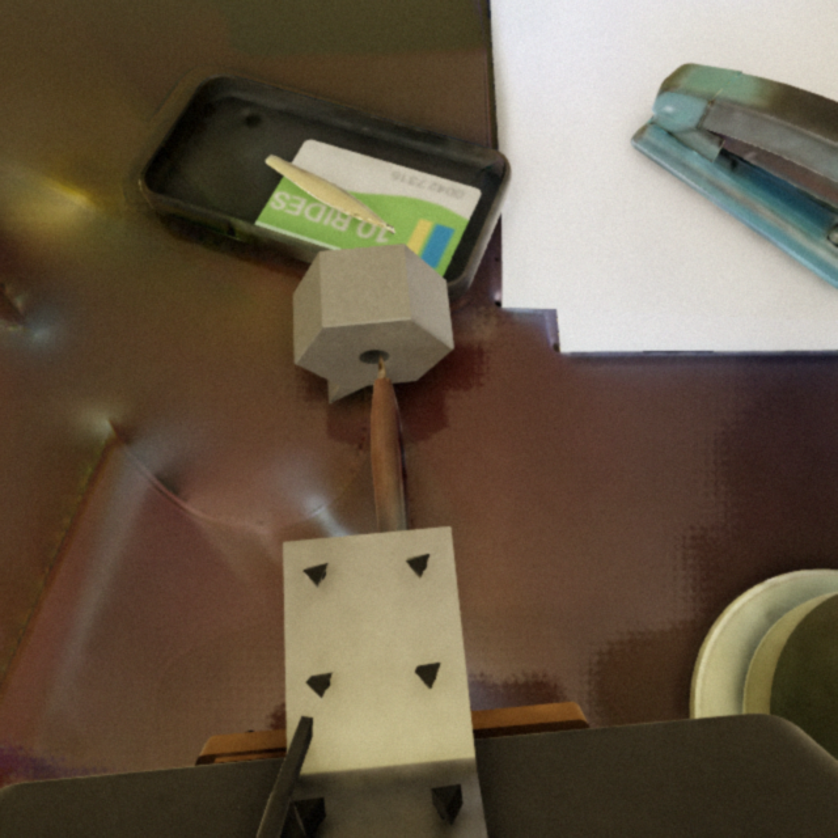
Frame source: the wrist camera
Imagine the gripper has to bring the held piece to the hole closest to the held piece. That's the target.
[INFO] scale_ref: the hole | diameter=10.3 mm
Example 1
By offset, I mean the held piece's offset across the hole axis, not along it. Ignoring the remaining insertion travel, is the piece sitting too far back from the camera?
No.
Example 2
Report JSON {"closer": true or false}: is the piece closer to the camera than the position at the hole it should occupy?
{"closer": true}
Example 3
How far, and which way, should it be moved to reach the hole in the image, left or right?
2.1 mm left
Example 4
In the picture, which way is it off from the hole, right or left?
right
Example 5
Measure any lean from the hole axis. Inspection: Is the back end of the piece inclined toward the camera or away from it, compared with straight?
The back end is inclined 4° away from the camera.
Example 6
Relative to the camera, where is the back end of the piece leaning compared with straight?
Away from the camera
